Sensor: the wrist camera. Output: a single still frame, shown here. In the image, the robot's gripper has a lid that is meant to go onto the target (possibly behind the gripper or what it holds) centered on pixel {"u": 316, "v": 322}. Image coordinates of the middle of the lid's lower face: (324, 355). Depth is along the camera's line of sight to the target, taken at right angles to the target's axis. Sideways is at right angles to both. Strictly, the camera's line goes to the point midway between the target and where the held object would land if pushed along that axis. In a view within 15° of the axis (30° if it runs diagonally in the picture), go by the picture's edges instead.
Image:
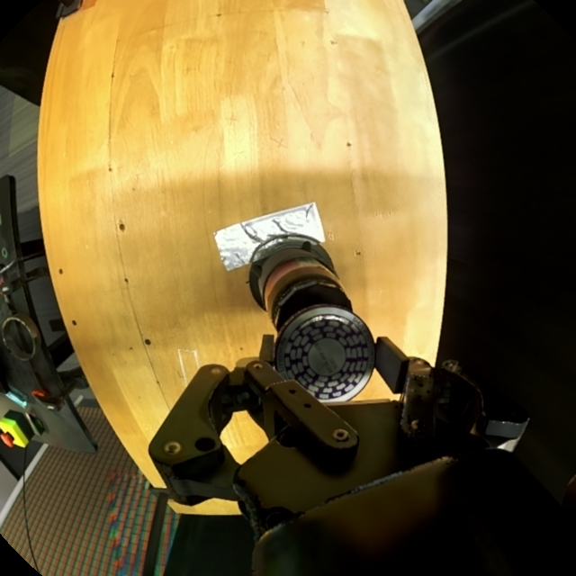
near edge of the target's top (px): (299, 288)
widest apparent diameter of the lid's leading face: 102 px
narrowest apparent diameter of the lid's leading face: 98 px
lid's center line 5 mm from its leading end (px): (326, 356)
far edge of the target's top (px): (331, 352)
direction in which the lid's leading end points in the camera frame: [-0.06, 0.15, 0.99]
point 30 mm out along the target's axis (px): (326, 341)
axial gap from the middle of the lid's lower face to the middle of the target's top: 32.4 mm
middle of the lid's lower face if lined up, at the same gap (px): (327, 342)
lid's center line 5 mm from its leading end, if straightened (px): (326, 359)
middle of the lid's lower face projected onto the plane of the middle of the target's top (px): (314, 334)
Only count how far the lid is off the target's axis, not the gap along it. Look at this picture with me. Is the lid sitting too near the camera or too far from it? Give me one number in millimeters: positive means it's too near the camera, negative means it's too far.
-8.1 mm
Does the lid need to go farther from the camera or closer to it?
Closer to the camera, by 8.1 mm.
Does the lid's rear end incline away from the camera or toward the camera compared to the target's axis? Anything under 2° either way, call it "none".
toward
